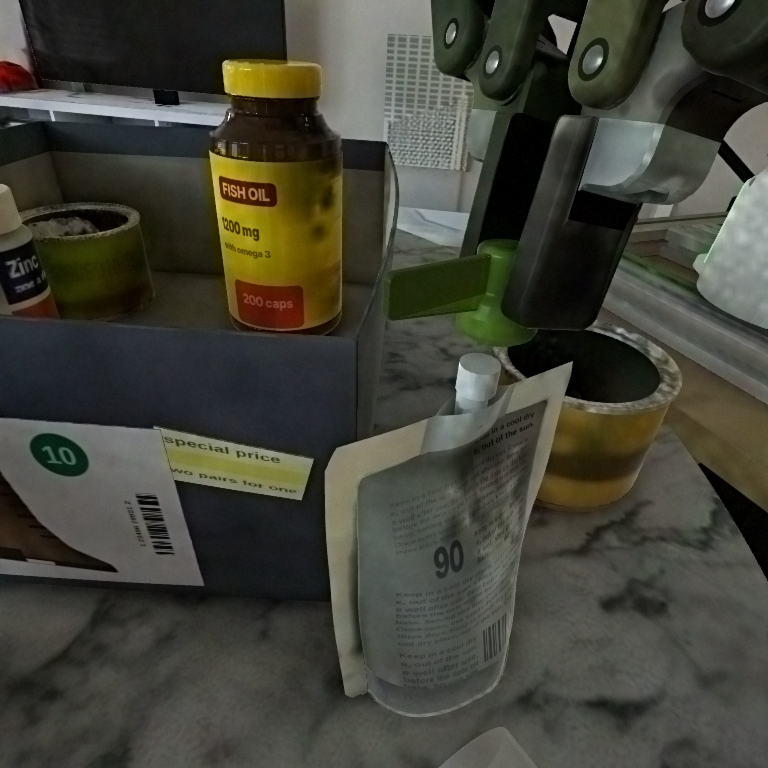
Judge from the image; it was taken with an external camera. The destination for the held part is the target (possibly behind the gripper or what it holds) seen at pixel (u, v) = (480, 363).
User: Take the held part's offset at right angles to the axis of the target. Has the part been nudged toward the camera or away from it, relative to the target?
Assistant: Away from it
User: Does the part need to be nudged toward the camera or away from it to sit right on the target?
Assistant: Toward it
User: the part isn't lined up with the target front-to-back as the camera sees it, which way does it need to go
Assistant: forward, toward the camera
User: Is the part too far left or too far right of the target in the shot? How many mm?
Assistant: Right, 1.9 mm
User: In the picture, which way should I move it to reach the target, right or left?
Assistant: left
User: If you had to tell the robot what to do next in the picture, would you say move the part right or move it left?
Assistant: I'd say move it left.
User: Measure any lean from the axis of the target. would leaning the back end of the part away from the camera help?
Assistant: no
